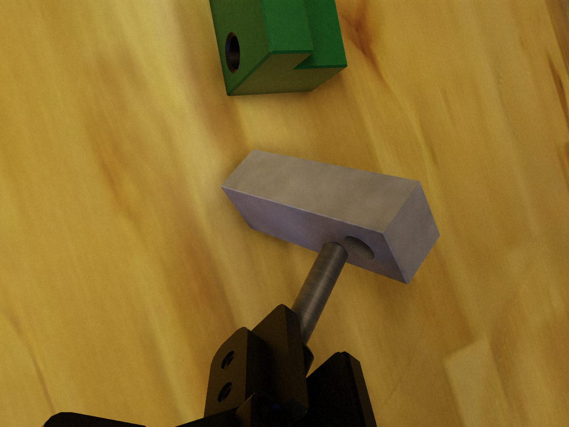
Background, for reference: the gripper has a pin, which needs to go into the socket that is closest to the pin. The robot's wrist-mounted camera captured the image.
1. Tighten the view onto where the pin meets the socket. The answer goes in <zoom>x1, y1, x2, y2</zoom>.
<zoom>230, 190, 390, 350</zoom>
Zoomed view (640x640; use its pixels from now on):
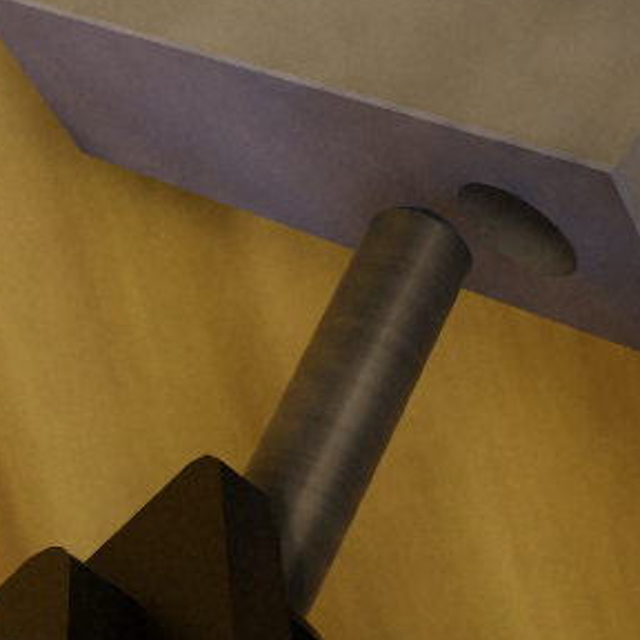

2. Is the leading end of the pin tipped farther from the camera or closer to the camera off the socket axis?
Farther

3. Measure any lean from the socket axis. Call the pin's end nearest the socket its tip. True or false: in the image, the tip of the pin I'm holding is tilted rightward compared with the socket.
False

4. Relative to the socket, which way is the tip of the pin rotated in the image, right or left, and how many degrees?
Left, 9 degrees

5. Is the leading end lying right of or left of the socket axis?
Left

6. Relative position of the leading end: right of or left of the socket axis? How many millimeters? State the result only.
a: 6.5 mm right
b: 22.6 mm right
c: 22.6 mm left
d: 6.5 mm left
d
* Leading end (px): [427, 230]
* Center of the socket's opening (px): [516, 230]
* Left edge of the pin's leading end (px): [378, 204]
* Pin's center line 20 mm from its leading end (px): [338, 412]
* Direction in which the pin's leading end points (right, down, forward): [0.43, -0.74, 0.51]
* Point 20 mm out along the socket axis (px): [393, 400]
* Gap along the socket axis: 4.9 mm
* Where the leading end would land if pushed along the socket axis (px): [456, 190]
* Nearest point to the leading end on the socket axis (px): [487, 271]
